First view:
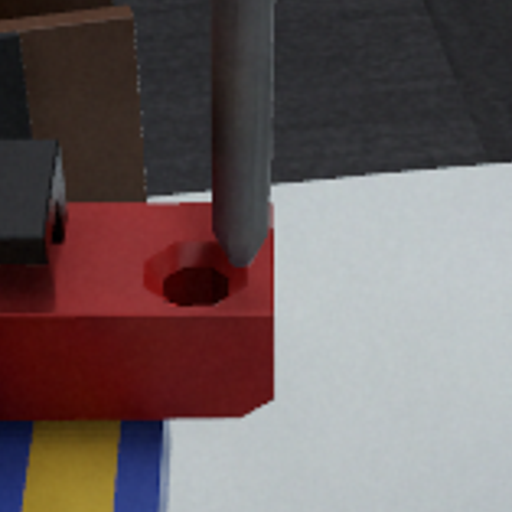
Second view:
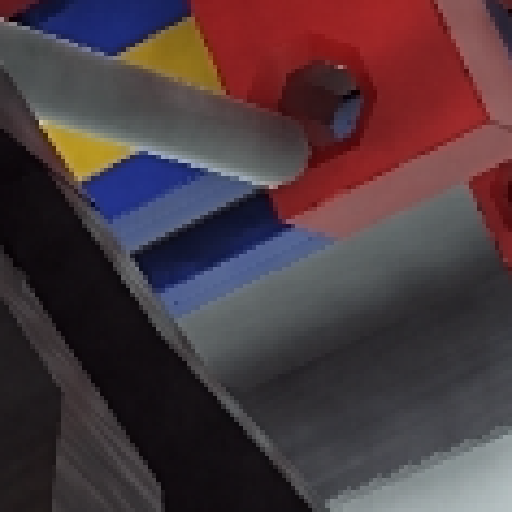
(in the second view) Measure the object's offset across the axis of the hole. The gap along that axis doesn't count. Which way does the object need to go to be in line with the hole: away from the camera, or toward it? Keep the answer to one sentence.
It needs to go away from the camera.

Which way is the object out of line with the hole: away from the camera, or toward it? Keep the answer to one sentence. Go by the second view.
It is out of line toward the camera.

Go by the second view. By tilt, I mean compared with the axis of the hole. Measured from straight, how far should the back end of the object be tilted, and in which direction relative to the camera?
1.5°, away from the camera

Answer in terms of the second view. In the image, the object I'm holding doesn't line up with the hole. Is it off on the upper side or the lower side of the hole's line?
lower

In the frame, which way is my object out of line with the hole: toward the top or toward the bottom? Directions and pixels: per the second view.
bottom
